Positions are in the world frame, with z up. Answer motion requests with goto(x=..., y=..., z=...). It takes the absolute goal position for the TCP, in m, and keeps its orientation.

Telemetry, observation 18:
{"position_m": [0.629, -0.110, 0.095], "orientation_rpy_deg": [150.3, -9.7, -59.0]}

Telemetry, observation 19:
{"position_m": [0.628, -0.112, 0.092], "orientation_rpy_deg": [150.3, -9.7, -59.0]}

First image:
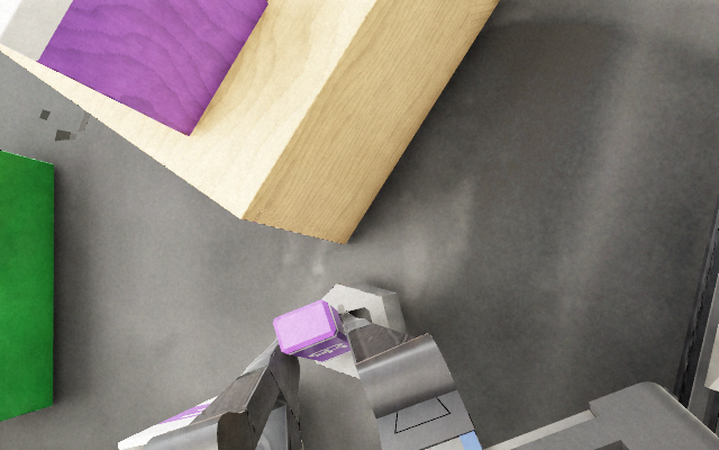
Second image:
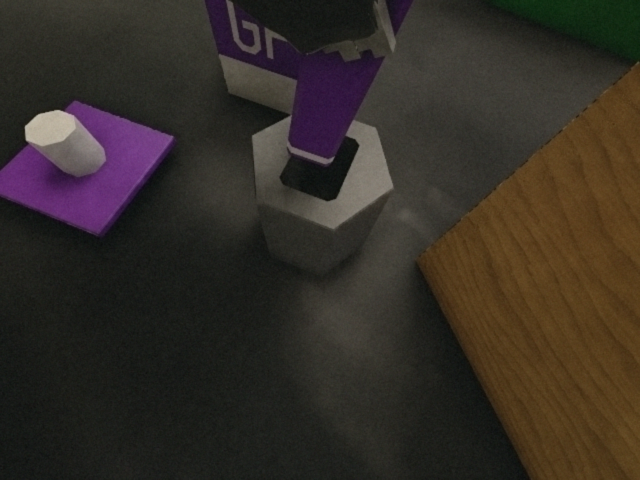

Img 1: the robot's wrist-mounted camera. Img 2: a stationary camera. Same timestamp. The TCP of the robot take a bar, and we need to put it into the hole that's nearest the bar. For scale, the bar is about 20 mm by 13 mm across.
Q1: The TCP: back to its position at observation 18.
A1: goto(x=0.629, y=-0.110, z=0.095)

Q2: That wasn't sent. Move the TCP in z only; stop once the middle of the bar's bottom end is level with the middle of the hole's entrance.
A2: goto(x=0.628, y=-0.112, z=0.087)

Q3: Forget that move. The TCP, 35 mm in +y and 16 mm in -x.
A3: goto(x=0.612, y=-0.077, z=0.092)
